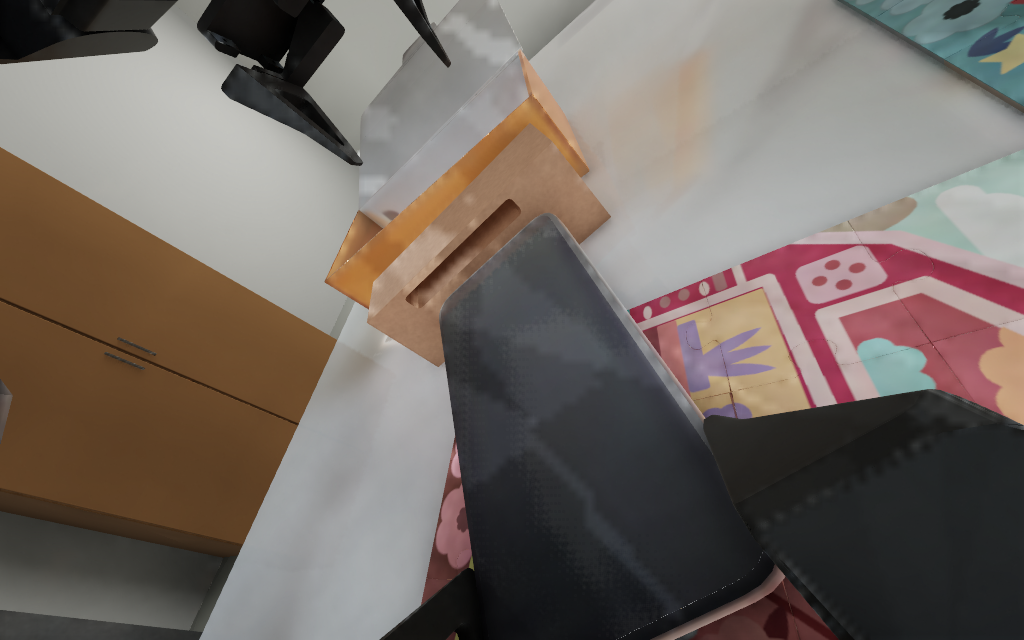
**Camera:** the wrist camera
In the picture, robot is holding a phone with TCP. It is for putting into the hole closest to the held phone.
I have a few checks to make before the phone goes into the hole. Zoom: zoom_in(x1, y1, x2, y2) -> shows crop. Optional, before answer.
zoom_in(120, 40, 720, 640)
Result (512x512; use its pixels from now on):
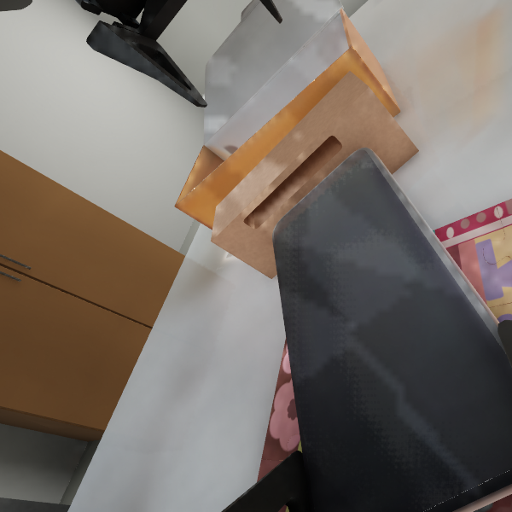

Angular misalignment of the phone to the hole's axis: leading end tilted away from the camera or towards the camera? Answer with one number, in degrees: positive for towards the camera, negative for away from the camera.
+4

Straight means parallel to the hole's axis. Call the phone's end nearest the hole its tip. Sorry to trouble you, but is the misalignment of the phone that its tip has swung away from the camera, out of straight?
No

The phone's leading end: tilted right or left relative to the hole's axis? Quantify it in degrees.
left, 1 degree

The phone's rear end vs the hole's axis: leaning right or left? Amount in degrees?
right, 1 degree
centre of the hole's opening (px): (291, 185)
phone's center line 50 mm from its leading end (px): (337, 238)
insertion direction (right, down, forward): [-0.19, -0.57, 0.80]
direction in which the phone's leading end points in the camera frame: [-0.22, -0.62, 0.76]
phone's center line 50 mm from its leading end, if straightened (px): (335, 234)
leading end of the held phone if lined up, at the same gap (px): (292, 193)
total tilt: 4 degrees
